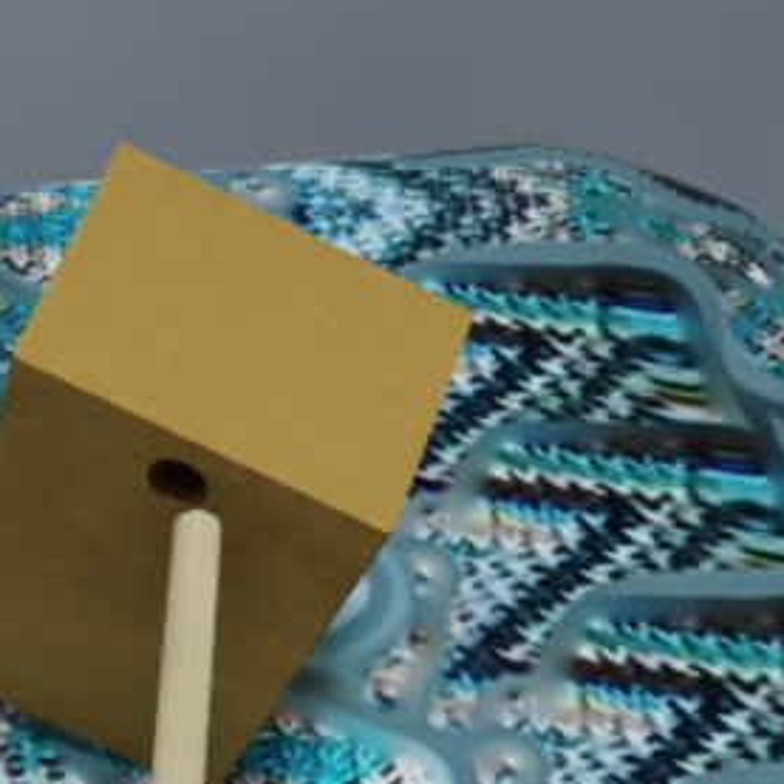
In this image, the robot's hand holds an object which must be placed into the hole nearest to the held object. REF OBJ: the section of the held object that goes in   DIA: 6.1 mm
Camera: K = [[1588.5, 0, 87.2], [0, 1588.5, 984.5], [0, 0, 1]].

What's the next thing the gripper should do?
Tilt the object's back end 15° left and 4° to the far side, pivoting on its leading end. Shift the object 4.3 mm left and 3.2 mm to the far side. Then slide it straight in.

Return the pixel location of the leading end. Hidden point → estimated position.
(198, 520)

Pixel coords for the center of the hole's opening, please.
(177, 483)

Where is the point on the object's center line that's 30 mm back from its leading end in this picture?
(182, 720)

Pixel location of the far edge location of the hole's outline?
(169, 502)

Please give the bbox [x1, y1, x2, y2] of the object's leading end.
[174, 504, 221, 536]

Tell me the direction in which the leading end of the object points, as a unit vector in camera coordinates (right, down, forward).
[0.09, -0.91, 0.40]

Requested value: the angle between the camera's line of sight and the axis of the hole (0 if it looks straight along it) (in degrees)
51°

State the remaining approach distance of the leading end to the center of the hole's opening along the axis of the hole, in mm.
6.5 mm

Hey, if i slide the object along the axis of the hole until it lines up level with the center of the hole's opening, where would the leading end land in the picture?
(214, 482)
